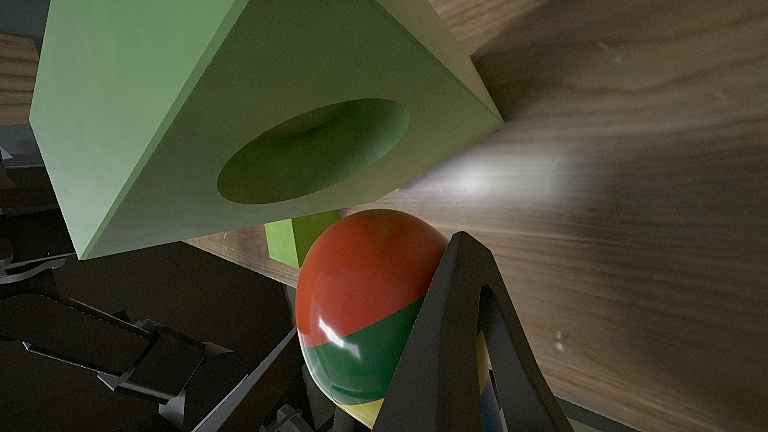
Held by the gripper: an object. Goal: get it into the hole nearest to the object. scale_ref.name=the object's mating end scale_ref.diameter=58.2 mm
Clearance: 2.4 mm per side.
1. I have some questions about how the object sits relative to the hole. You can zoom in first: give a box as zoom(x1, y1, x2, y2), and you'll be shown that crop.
zoom(150, 20, 490, 360)
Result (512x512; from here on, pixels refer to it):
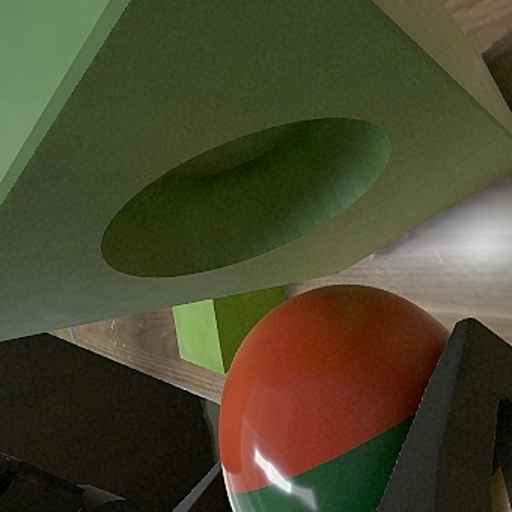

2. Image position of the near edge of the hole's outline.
(228, 141)

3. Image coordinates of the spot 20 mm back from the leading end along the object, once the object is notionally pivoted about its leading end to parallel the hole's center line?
(333, 377)

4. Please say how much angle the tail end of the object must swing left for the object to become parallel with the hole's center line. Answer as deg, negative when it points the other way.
1

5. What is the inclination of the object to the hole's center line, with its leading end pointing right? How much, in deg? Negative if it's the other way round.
-1

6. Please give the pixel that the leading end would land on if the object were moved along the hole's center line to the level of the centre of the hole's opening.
(262, 223)

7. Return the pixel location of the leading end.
(296, 297)

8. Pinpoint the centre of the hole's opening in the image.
(260, 213)

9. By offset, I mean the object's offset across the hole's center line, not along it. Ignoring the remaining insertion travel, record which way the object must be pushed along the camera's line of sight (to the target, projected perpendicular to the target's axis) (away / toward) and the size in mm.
Toward, 6.9 mm

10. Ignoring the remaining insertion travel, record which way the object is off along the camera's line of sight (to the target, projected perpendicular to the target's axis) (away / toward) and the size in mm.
Away, 6.9 mm

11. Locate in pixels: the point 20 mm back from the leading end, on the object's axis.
(334, 377)
